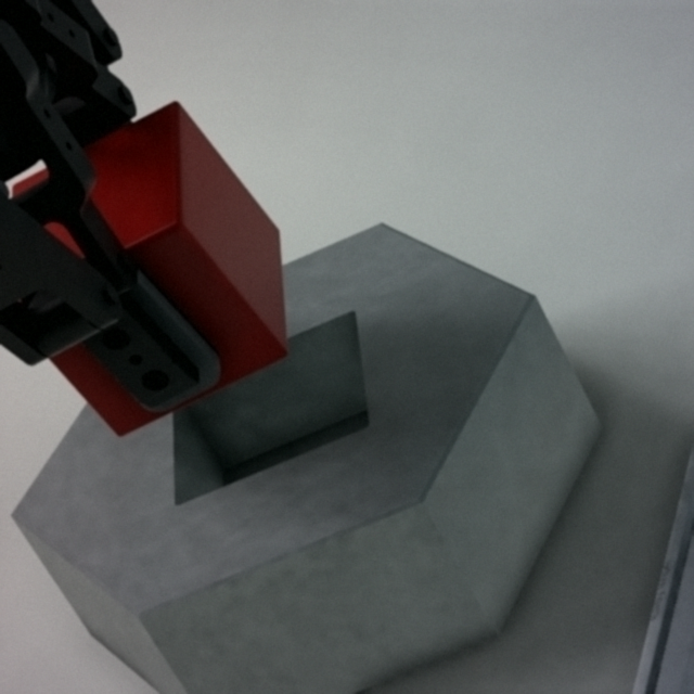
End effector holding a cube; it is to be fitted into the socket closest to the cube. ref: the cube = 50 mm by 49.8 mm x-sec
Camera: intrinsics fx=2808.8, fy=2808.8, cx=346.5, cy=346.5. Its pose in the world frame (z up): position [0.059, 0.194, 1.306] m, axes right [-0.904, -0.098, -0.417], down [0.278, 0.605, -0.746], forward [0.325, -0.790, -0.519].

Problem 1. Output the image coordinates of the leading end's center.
(201,333)
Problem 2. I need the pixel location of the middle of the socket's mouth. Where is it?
(267,405)
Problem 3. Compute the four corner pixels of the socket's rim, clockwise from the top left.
(172,386), (355,309), (369,426), (174,507)
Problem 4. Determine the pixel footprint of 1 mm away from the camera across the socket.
2.1
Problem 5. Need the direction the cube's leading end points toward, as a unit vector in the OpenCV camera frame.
[0.50, 0.63, 0.59]
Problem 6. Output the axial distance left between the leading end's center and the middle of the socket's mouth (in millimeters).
20 mm
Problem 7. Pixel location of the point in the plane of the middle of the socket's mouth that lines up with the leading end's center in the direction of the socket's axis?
(236,392)
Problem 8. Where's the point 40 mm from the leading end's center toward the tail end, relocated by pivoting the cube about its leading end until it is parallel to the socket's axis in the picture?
(129,211)
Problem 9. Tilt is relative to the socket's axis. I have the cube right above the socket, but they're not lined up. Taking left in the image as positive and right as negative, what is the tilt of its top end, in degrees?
8°
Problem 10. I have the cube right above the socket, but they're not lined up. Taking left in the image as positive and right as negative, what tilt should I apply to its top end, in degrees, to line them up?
-8°
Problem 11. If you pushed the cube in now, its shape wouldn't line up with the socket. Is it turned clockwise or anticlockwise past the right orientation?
It's turned clockwise past it.
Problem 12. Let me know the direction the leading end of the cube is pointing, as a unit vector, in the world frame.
[-0.09, -0.13, -0.99]
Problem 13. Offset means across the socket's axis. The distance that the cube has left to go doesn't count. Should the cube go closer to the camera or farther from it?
Closer
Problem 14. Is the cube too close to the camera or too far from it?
Too far
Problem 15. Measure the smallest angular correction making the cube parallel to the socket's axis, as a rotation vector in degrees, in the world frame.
[8, -5, 0]
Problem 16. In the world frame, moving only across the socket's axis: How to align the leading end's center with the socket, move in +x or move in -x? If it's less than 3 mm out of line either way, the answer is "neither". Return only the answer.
-x
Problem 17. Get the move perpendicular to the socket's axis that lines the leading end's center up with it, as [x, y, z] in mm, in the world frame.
[-10.2, 10.0, 0.0]
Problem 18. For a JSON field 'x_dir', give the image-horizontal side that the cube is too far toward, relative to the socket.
left
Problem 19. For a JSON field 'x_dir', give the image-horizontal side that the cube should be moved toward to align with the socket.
right
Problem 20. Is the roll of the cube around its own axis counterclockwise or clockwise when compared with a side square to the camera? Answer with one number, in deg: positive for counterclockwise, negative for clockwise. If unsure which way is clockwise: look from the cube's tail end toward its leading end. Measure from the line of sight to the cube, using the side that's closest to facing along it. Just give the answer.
-24
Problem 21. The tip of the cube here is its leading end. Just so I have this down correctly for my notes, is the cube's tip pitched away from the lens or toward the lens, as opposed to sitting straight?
Away
